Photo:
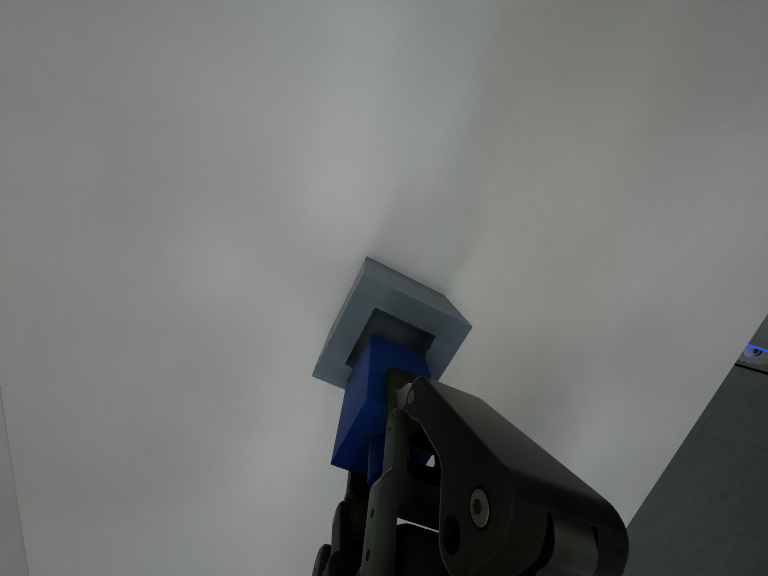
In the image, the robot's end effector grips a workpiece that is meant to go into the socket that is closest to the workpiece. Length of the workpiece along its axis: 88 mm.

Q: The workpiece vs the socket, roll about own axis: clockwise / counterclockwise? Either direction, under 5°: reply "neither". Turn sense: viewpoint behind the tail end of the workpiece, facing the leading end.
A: neither
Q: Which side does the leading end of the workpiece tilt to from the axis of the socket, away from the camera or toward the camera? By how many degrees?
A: 0°
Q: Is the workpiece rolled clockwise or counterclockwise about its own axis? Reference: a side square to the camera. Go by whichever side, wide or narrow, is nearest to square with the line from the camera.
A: clockwise
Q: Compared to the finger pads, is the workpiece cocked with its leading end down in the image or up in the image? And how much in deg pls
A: Can't tell exactly from this view: somewhere between 26° up and 27° down. A closer look or another angle would help.
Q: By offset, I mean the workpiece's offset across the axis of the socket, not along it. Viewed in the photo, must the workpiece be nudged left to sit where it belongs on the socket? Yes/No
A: No
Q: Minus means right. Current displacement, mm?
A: 4.7 mm
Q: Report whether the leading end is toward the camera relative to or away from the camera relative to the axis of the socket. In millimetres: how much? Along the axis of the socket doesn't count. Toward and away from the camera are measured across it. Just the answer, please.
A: away, 14.2 mm
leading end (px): (385, 368)
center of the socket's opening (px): (390, 350)
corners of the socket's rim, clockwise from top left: (374, 307), (436, 336), (404, 390), (344, 364)
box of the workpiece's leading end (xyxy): [346, 332, 425, 401]
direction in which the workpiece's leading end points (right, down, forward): [-0.02, -0.27, 0.96]
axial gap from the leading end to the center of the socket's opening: 0.7 mm
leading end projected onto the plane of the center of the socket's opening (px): (385, 368)
